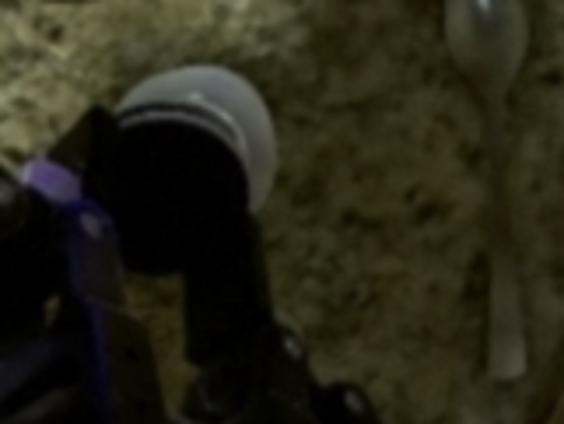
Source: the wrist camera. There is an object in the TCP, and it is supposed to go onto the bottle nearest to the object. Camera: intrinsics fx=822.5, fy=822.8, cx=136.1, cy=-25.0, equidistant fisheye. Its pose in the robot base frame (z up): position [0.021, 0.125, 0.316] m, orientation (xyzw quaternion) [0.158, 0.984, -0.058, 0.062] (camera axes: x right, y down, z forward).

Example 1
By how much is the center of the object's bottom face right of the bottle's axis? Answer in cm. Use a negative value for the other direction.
-0.43
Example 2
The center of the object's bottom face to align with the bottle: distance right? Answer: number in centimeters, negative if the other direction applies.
0.43
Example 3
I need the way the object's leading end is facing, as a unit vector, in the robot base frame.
[0.11, -0.40, -0.91]
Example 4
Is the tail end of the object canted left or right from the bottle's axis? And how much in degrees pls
13 degrees right
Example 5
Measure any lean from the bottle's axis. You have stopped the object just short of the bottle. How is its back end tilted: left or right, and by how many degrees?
Right, 13°
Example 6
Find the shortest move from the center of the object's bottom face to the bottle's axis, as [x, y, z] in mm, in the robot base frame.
[-4.1, 1.3, 0.0]
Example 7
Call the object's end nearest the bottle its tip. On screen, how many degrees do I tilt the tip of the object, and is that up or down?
20°, down
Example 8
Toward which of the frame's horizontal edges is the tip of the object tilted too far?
Toward the top edge
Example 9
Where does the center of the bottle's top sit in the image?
(181,167)
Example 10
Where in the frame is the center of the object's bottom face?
(156,177)
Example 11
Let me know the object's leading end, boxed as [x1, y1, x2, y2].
[73, 101, 238, 246]
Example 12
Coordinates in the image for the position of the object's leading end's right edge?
(238,168)
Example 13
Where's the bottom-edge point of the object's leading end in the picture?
(153,246)
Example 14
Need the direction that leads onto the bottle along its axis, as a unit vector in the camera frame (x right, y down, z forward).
[0.14, 0.10, 0.99]
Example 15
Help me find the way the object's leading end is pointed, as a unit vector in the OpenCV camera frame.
[-0.10, -0.25, 0.96]
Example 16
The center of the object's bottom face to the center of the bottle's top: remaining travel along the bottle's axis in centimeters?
Hard to tell from nearly end-on: roughly 0.00 to 2.20 cm. A side view would help.
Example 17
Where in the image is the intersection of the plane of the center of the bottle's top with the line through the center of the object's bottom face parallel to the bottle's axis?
(164,167)
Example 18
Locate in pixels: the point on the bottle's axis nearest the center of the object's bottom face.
(174,177)
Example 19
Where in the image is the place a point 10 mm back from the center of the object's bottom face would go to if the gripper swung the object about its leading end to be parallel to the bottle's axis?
(151,183)
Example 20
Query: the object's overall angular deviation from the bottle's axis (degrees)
24
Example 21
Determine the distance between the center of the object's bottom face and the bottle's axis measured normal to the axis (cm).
0.43
